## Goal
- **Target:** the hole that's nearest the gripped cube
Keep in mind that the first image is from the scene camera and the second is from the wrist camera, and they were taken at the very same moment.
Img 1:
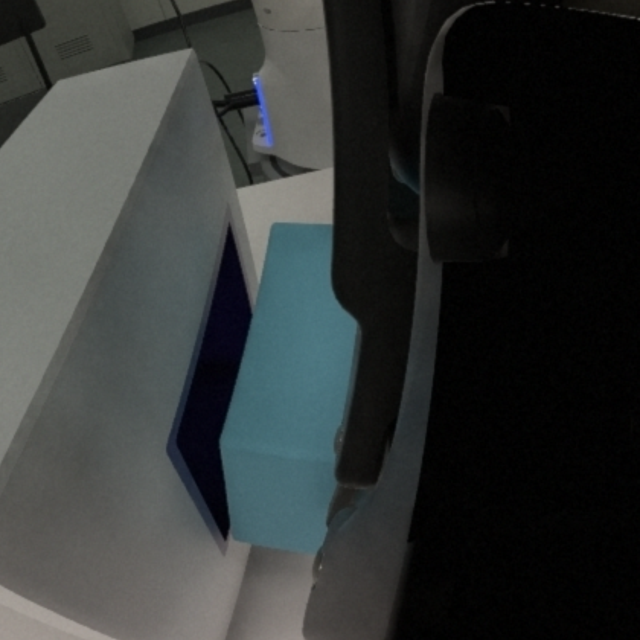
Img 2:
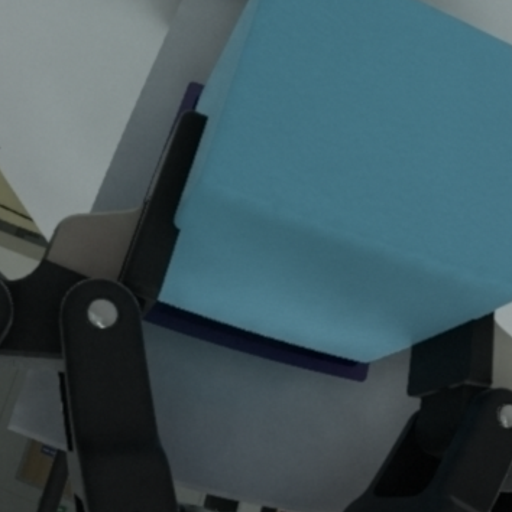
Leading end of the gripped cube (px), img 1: (256, 392)
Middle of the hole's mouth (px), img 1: (233, 392)
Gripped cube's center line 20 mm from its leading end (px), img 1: (335, 401)
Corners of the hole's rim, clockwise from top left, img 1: (229, 219), (263, 365), (225, 543), (174, 441)
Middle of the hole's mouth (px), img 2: (272, 228)
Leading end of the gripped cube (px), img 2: (279, 223)
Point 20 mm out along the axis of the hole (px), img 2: (296, 204)
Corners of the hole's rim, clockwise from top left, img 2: (197, 93), (392, 164), (356, 368), (122, 298)
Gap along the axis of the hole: 6.1 mm
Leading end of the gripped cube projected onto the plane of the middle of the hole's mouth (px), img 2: (272, 230)
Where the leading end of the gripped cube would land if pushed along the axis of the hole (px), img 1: (232, 392)
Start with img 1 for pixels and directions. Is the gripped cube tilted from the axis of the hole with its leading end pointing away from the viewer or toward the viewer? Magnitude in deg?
Toward, 3 degrees
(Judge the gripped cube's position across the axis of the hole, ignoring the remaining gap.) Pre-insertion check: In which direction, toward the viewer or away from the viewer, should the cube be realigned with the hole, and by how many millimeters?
Away from the viewer, 0.6 mm
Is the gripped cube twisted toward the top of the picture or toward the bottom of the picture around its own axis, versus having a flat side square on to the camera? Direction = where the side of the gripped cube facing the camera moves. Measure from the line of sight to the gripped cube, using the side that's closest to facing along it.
Up
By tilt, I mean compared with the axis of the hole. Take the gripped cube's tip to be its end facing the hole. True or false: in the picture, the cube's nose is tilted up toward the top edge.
True
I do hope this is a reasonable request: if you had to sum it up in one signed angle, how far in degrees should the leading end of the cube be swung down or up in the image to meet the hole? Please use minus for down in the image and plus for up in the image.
-6°
